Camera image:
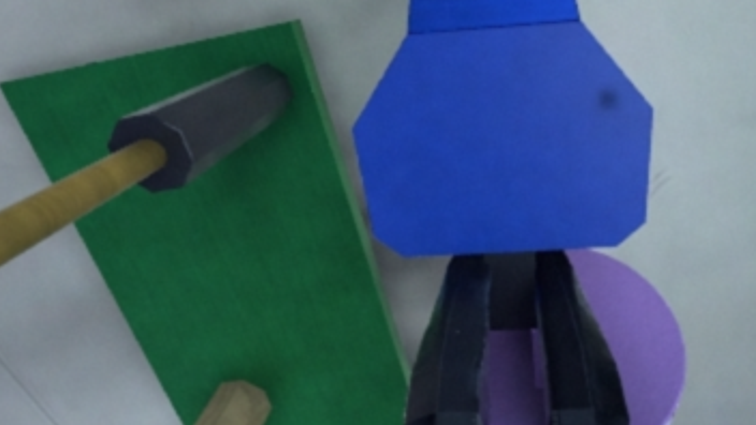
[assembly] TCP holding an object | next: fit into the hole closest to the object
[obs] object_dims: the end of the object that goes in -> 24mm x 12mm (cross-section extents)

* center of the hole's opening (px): (561, 335)
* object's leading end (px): (512, 298)
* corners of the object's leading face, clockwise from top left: (490, 271), (532, 269), (538, 329), (489, 331)
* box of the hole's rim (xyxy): [528, 290, 599, 387]
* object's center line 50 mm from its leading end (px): (500, 124)
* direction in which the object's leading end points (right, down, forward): [0.09, 0.90, 0.43]
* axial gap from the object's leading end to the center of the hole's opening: 7 mm
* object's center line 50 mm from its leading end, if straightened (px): (502, 157)
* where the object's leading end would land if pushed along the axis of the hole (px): (513, 312)
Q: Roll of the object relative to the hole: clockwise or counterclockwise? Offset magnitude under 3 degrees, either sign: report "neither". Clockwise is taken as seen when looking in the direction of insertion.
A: neither
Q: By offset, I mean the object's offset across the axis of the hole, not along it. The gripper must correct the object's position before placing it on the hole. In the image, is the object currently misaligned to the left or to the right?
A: To the left
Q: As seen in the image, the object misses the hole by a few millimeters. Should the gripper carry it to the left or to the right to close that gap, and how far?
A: To the right, 13 mm
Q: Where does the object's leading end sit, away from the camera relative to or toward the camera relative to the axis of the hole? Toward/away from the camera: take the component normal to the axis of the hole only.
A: away
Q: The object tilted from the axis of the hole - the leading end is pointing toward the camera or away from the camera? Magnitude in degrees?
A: toward, 15.9 degrees
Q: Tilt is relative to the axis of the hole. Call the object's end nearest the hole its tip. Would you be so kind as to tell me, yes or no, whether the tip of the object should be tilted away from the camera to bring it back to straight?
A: Yes
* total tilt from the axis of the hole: 16.0 degrees
